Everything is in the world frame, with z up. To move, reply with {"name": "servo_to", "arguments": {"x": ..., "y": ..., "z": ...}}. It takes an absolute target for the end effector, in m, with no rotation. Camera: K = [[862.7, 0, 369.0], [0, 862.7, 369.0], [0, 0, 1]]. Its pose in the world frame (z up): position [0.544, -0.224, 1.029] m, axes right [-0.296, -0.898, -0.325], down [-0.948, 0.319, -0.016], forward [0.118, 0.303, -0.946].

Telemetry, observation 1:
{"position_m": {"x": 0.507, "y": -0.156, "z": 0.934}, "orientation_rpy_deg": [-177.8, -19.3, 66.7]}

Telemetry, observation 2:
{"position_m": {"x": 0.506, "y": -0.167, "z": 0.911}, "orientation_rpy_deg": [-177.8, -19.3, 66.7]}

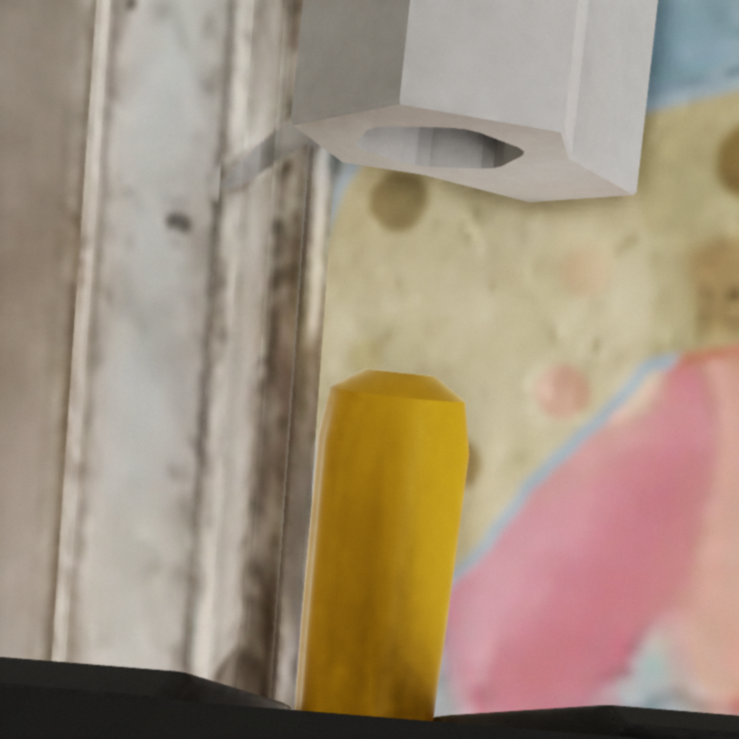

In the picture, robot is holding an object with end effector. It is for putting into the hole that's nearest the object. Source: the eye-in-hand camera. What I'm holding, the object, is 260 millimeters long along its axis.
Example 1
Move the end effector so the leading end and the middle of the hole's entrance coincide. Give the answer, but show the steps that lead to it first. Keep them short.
Now at {"x": 0.506, "y": -0.167, "z": 0.911}
Move by {"x": 0.028, "y": -0.015, "z": 0.000}
x: 0.506 + 0.028 = 0.534
y: -0.167 - 0.015 = -0.182
z: 0.911 + 0.000 = 0.911
=> {"name": "servo_to", "arguments": {"x": 0.534, "y": -0.182, "z": 0.911}}
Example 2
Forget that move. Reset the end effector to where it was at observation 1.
{"name": "servo_to", "arguments": {"x": 0.507, "y": -0.156, "z": 0.934}}
